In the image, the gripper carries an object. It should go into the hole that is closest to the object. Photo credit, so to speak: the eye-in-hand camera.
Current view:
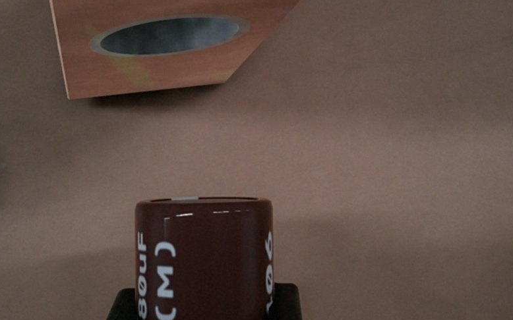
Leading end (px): [204, 199]
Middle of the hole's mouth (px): [170, 37]
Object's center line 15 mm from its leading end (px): [205, 271]
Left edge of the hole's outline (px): [100, 46]
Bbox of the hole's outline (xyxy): [100, 17, 238, 54]
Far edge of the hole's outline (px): [173, 52]
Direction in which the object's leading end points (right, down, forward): [-0.02, -1.00, 0.07]
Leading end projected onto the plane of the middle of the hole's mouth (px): [181, 35]
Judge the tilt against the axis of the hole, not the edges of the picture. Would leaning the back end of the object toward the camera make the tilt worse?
No
